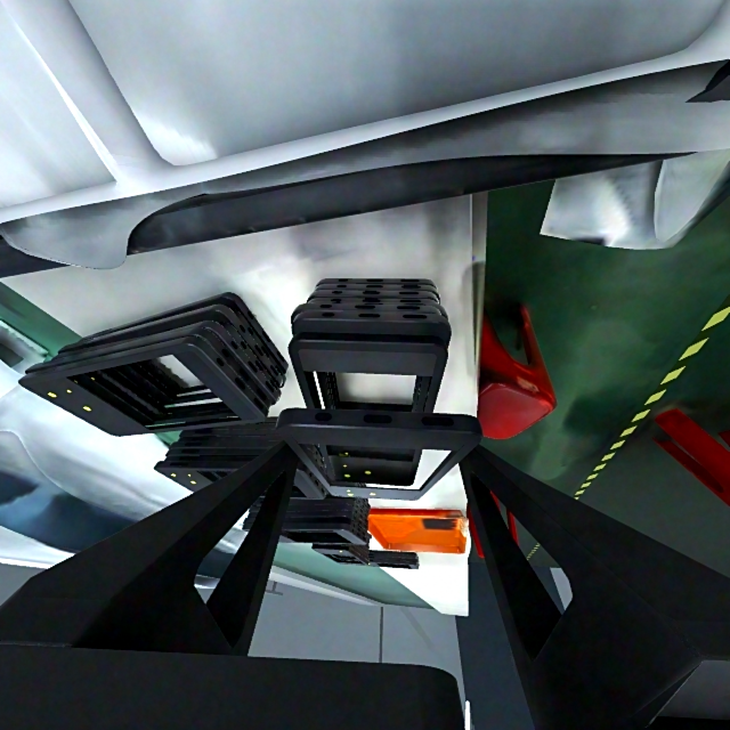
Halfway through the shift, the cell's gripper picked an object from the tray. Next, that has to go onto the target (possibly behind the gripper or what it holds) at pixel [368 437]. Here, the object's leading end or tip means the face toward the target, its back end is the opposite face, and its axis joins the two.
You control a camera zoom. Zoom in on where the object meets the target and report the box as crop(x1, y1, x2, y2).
crop(200, 250, 540, 590)
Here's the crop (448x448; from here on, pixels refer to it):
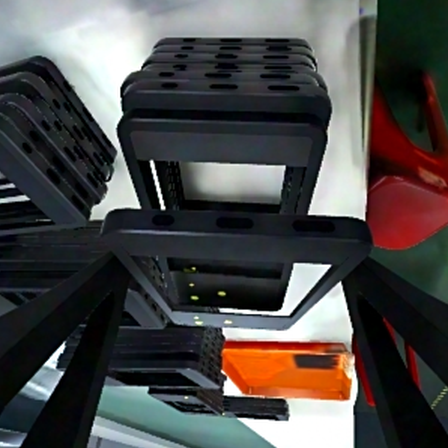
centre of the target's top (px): (223, 247)
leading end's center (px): (232, 286)
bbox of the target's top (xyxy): [109, 117, 334, 313]
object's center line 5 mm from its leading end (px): (231, 297)
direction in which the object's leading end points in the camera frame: [0.05, -0.81, 0.59]
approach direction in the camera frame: [0.09, -0.69, 0.72]
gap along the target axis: 18.6 mm
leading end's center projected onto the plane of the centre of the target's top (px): (234, 250)
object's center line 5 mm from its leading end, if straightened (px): (231, 297)
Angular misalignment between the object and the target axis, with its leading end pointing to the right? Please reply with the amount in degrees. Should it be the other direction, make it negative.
-2
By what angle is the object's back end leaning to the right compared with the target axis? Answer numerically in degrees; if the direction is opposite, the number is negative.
2
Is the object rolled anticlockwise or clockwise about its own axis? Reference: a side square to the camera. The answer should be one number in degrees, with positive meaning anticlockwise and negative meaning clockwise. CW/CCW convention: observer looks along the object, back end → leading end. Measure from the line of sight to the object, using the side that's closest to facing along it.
0
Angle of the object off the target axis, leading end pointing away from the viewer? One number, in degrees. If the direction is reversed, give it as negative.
-10
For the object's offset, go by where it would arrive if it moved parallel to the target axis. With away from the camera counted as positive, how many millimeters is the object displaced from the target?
2.6 mm
